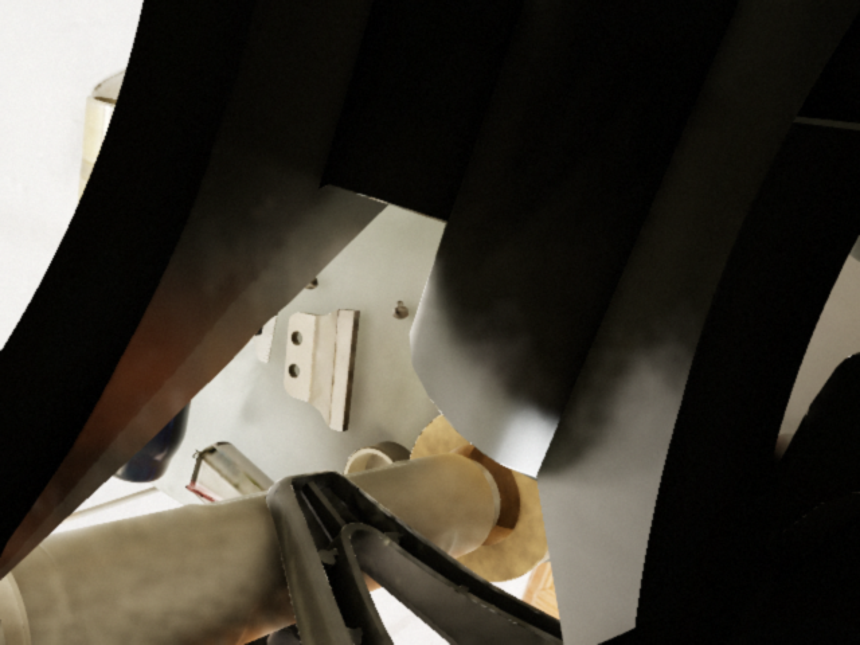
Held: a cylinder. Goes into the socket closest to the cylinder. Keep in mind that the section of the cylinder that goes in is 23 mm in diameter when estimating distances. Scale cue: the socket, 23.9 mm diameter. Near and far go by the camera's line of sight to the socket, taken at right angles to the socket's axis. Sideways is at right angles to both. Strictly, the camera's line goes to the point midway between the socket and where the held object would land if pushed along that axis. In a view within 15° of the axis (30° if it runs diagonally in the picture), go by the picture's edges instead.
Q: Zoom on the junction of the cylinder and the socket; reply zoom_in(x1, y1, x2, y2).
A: zoom_in(200, 245, 600, 645)
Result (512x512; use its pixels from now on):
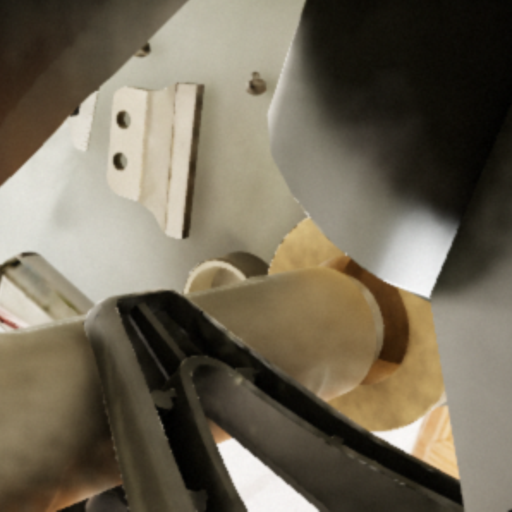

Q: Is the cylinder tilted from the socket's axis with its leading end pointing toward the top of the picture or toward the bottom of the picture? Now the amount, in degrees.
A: down, 4°

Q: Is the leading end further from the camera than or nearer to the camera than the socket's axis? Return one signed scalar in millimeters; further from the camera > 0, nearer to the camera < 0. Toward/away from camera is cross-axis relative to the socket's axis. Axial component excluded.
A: 1.9

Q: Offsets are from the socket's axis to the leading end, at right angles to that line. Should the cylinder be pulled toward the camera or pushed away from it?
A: pulled

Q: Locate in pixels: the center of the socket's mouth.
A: [352, 320]

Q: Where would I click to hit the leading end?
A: [340, 324]

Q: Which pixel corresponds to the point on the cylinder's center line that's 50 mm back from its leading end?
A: [146, 384]

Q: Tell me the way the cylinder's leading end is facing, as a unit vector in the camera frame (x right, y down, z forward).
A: [0.59, 0.02, 0.81]

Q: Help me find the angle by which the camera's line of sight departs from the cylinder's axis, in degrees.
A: 35°

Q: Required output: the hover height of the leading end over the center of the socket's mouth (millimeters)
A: 1.3 mm

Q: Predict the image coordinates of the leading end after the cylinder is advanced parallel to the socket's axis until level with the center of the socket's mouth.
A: [344, 322]

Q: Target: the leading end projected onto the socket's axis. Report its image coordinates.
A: [348, 322]
